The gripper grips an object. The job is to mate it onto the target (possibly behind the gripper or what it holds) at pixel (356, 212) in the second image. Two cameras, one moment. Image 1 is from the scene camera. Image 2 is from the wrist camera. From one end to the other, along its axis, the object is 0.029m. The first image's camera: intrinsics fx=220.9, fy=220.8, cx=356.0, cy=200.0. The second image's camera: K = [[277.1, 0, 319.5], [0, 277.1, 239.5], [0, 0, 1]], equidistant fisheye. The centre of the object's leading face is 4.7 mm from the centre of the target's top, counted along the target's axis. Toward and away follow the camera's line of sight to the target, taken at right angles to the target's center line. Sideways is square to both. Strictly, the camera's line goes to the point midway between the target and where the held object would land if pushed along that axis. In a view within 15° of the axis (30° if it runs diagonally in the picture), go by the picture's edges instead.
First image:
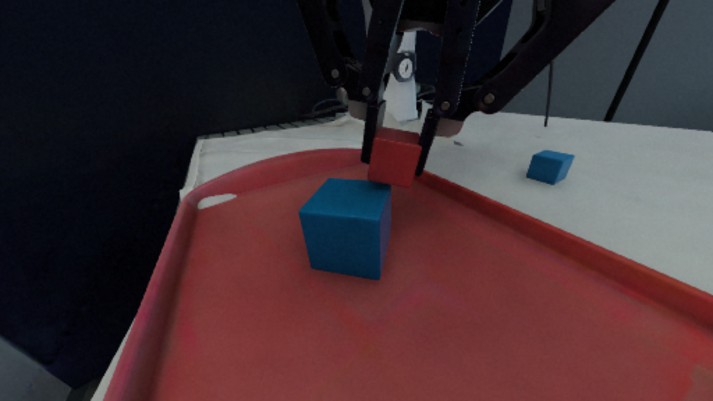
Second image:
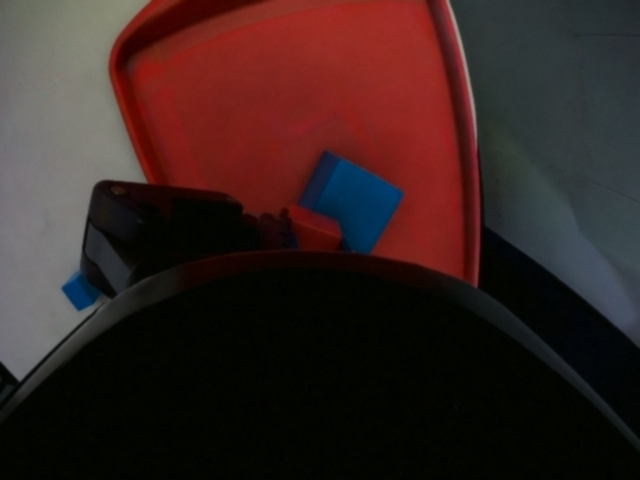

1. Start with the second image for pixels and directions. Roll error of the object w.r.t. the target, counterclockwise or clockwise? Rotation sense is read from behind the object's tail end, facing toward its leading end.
counterclockwise
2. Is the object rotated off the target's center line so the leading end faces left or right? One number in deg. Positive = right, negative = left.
5.4
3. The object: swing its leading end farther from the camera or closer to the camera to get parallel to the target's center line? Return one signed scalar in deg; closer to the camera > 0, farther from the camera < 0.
10.2
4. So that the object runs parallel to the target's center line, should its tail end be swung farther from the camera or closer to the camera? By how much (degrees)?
farther, 10.2°
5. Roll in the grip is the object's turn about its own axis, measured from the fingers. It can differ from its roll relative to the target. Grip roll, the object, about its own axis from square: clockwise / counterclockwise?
counterclockwise
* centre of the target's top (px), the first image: [348, 194]
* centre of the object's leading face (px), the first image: [389, 175]
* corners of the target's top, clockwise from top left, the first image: [328, 177], [391, 180], [378, 219], [296, 210]
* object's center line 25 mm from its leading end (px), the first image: [397, 141]
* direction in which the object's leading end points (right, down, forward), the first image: [-0.12, 0.83, 0.55]
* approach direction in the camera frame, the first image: [0.06, 0.87, 0.49]
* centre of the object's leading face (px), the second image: [307, 233]
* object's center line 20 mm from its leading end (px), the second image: [306, 245]
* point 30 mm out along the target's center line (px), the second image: [372, 231]
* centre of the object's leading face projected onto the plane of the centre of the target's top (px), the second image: [306, 230]
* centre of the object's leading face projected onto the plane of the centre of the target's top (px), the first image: [389, 181]
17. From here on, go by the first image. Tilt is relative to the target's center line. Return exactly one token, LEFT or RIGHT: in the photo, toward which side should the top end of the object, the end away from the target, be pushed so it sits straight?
LEFT
